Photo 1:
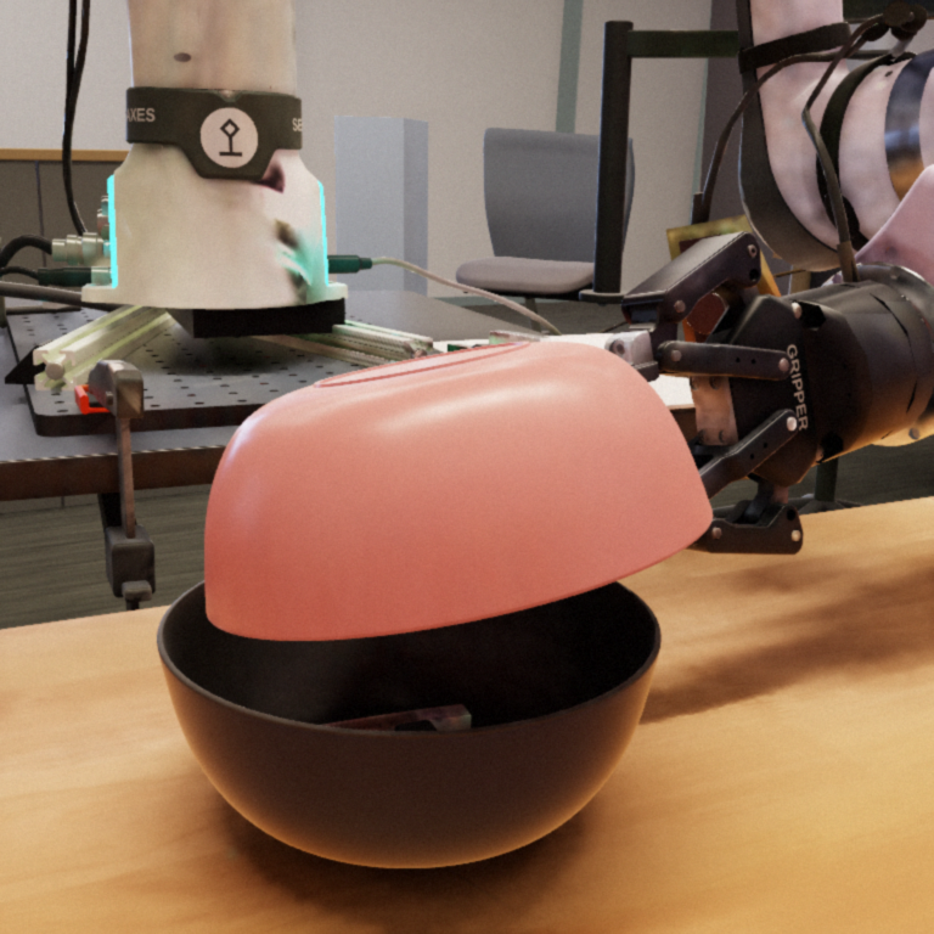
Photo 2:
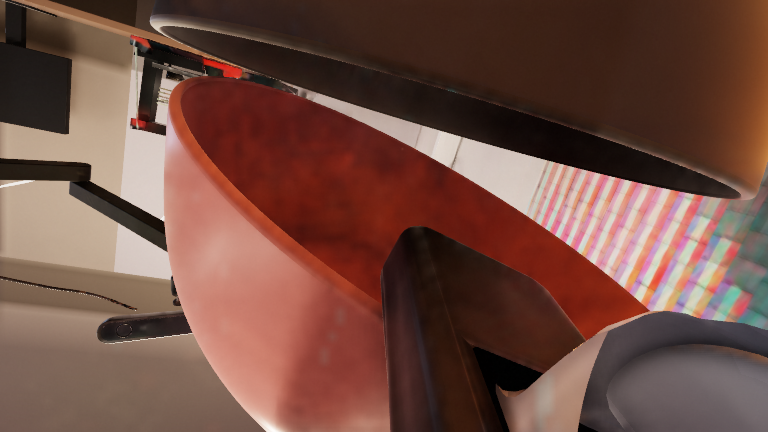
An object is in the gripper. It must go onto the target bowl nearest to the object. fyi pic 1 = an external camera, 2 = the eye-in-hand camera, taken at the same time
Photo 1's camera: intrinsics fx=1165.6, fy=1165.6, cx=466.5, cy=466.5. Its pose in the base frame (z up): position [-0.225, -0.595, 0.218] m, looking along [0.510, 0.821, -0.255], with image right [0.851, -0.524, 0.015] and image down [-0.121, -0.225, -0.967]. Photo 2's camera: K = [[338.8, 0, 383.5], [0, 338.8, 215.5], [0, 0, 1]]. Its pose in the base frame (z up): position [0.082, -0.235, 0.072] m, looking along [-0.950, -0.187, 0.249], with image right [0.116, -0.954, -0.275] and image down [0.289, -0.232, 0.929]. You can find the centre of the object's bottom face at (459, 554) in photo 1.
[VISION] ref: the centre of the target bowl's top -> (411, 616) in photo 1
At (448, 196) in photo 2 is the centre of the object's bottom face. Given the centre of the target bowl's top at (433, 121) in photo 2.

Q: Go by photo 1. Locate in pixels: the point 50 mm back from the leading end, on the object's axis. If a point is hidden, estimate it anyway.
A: (430, 409)
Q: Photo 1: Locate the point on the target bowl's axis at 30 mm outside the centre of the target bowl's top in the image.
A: (412, 533)
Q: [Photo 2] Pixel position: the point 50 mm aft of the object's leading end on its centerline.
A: (382, 302)
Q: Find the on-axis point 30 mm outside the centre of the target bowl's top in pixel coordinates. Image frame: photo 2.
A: (409, 198)
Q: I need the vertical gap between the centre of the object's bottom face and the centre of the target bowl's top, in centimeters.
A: 2.34 cm
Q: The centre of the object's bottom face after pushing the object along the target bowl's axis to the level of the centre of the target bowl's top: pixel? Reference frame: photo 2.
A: (471, 130)
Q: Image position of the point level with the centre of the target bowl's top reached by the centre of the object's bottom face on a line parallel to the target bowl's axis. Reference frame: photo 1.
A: (458, 619)
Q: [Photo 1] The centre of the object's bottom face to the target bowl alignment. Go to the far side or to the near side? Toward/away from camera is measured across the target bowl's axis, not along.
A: Far side
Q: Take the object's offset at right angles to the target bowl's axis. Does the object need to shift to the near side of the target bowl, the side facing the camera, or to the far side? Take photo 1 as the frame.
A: far
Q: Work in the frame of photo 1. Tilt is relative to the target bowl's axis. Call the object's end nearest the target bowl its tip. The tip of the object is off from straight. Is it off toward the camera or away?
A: toward
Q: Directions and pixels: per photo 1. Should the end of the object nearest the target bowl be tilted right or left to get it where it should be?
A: left
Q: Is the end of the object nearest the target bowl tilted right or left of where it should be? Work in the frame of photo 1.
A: right
